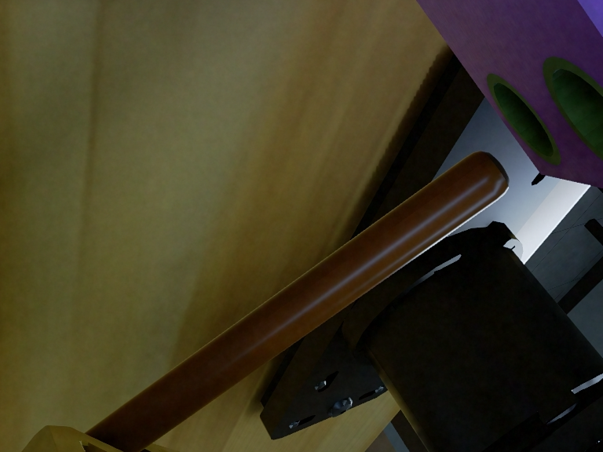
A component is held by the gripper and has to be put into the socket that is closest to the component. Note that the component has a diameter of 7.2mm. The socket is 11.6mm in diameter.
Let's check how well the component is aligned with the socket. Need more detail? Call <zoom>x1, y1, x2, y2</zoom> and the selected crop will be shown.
<zoom>323, 0, 603, 280</zoom>
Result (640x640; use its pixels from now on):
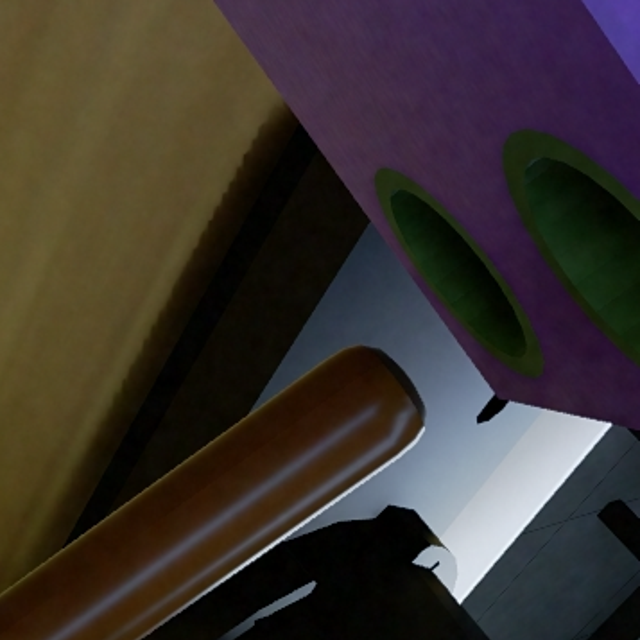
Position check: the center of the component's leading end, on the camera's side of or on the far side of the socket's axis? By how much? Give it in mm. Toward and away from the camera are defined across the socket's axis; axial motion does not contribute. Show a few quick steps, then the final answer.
Leading end at [405, 377], socket at [456, 273]
Gap along the axis ≈ 4.6 mm
Pushed straight in, it lands at [470, 329]
Its miss has a component of 24.0 px away from the camera
Scale that way ≈ 4.19 px/mm
Offset = 24.0 / 4.19 = 5.7 mm
So: far side, 5.7 mm
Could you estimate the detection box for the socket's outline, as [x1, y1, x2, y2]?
[389, 188, 526, 357]
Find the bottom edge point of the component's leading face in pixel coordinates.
[439, 423]
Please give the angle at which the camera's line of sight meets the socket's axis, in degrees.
76°
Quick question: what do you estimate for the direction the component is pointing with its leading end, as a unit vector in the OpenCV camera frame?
[0.80, -0.59, -0.11]
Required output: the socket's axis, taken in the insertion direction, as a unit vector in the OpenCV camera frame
[0.79, -0.60, -0.10]
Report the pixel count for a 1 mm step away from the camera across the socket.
4.5
